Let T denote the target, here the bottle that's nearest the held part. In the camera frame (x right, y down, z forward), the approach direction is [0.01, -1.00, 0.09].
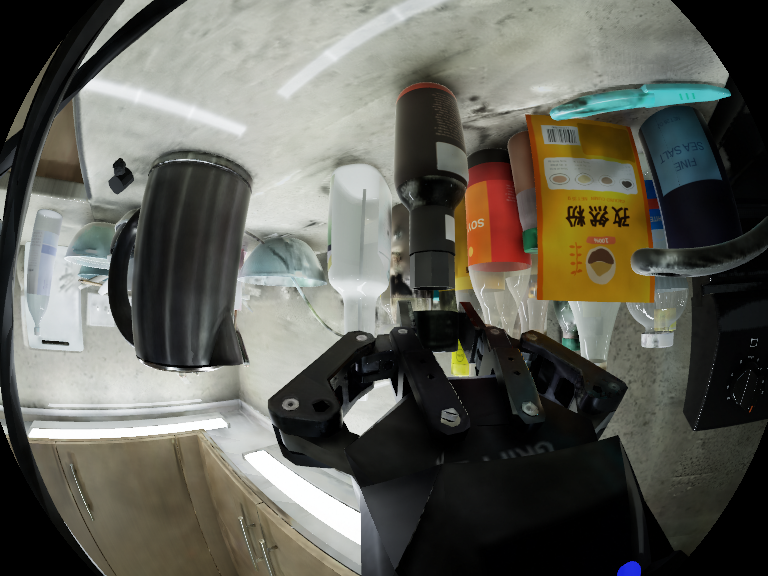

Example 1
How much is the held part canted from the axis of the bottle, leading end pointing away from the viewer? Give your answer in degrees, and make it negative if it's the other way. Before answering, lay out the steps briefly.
If it were straight, the held part would be seen about 90° from end-on
It's seen about 85° from end-on
Its back end leans 90 - 85 = 5° toward the viewer, so its leading end points away from the viewer
So: 5
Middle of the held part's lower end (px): (432, 312)
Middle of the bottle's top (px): (432, 288)
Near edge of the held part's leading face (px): (432, 310)
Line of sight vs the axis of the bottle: 85 deg
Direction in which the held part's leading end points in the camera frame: [0.01, -0.98, 0.18]
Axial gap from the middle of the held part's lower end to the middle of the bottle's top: 15.3 mm
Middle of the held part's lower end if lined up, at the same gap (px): (432, 312)
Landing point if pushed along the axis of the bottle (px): (432, 288)
